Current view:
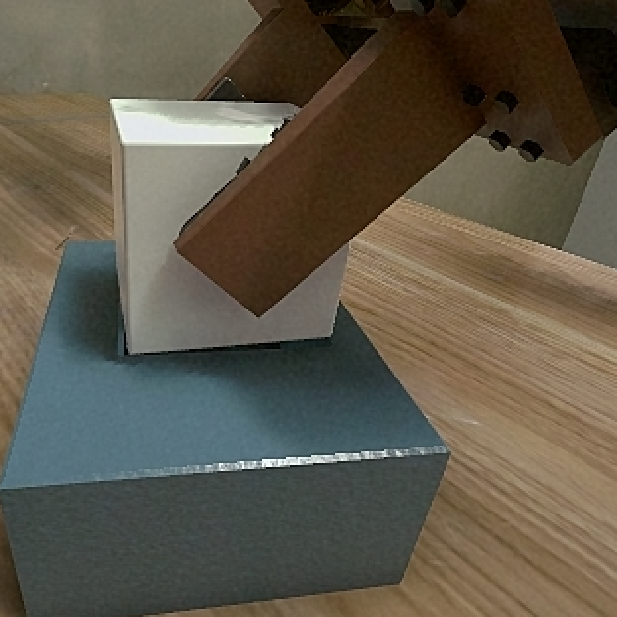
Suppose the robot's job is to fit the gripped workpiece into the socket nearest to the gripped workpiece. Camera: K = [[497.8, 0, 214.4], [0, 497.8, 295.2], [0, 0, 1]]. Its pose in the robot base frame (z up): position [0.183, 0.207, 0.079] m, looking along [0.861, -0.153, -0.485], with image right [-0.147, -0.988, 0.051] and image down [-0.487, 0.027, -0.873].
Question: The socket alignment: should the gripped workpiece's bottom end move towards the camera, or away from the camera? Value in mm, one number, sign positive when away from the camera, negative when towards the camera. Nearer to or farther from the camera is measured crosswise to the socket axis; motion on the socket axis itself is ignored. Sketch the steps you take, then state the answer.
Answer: Leading end at [212, 296], socket at [213, 298]
Gap along the axis ≈ 3.3 mm
Pushed straight in, it lands at [212, 305]
Its miss has a component of 7.0 px towards the camera
Scale that way ≈ 1.62 px/mm
Offset = 7.0 / 1.62 = 4.3 mm
Answer: +4.3
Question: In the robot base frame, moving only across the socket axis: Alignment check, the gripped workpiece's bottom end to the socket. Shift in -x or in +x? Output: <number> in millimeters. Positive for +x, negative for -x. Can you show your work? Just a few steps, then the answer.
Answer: Move right ≈ 0.3 mm, along [-0.17, -0.99, 0.00]
Move away from the camera ≈ 4.3 mm, along [0.99, -0.17, 0.00]
x: 0.3 × -0.17 + 4.3 × 0.99 = 4.2 mm
Answer: +4.2
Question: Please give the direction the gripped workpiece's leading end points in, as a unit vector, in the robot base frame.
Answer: [0.01, 0.01, -1.00]
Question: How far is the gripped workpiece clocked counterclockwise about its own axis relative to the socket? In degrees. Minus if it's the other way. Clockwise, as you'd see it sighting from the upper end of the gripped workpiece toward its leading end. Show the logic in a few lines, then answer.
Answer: Across its leading end, its midline runs from [121, 302] to [297, 290]
Matched to the socket, that would run from [121, 298] to [299, 294]
So it's rolled about 5° counterclockwise
Answer: +5
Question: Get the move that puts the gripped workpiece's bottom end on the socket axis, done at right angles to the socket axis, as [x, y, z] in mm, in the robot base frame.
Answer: [4.2, -1.1, 0.0]
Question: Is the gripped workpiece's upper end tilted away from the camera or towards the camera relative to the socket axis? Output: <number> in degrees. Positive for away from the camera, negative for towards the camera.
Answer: -1
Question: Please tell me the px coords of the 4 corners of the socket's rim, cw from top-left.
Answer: [120, 262], [280, 259], [333, 346], [117, 356]
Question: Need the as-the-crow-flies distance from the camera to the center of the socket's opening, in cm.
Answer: 15.4 cm
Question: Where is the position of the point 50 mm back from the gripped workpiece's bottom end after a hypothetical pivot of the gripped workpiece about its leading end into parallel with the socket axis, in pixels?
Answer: [222, 122]
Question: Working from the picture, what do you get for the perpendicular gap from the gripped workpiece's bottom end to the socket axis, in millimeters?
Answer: 4.3 mm
